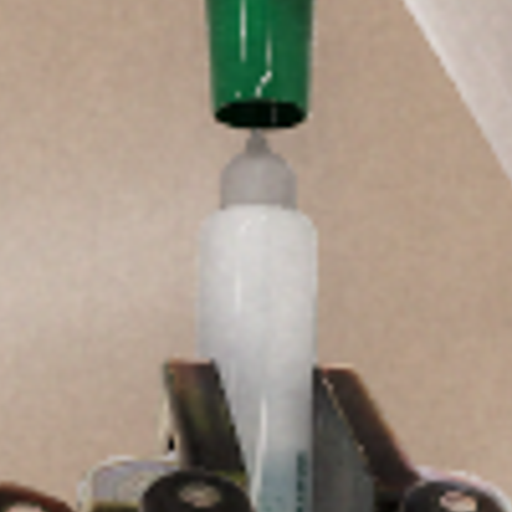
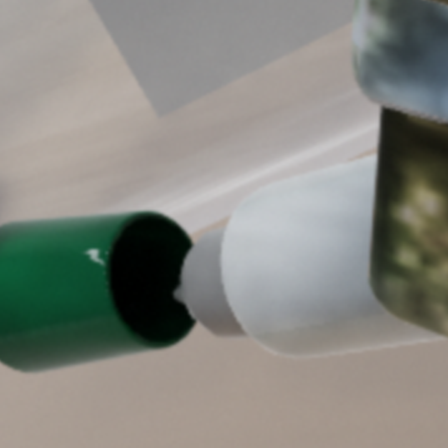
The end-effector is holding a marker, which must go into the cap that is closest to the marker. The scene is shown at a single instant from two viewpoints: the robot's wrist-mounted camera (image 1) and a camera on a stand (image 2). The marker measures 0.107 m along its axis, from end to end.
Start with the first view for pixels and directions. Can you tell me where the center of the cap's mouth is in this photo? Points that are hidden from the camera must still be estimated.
(260,115)

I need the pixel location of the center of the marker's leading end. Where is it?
(257,128)

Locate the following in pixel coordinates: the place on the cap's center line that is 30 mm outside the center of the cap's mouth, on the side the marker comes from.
(258,311)

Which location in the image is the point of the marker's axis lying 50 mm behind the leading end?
(253,457)

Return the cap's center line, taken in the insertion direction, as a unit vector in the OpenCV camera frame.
[0.05, -0.98, 0.18]

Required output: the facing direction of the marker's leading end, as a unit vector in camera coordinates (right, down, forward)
[0.06, -0.97, 0.25]

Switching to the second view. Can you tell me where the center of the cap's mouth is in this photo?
(157,279)

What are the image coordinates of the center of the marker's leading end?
(176,294)

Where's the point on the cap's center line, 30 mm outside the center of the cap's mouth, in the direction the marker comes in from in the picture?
(383,248)

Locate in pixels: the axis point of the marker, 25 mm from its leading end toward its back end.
(352,258)

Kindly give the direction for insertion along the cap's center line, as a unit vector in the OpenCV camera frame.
[-0.79, 0.05, 0.61]

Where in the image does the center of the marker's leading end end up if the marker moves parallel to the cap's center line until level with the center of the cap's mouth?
(168,295)

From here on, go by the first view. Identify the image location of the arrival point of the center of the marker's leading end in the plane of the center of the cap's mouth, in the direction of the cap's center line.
(257,120)

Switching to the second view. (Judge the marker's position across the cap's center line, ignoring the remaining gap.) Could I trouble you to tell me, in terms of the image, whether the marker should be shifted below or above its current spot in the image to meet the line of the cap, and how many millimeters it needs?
Above, 2 mm

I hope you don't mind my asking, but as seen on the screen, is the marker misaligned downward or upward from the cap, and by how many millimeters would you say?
Downward, 2 mm

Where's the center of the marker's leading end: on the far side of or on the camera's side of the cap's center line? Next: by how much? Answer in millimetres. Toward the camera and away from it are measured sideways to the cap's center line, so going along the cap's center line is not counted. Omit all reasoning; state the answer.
far side, 1 mm

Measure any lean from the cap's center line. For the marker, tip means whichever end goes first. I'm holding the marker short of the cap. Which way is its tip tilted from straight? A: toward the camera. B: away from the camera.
B

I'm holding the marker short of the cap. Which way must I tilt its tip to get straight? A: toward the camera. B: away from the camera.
A
